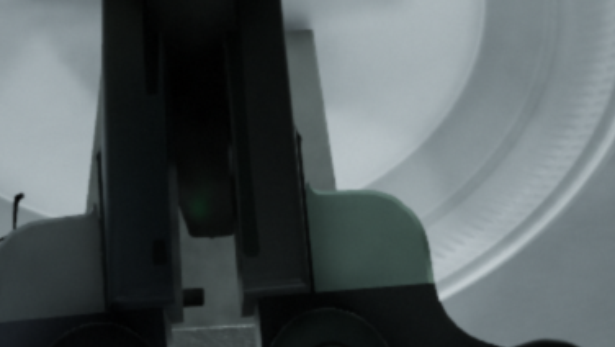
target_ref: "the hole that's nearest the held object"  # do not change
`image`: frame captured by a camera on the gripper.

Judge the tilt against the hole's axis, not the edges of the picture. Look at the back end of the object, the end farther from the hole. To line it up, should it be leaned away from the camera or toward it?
Away
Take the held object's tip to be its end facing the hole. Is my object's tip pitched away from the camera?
Yes.
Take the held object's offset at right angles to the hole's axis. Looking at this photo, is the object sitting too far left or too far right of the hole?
It's sitting too far right.
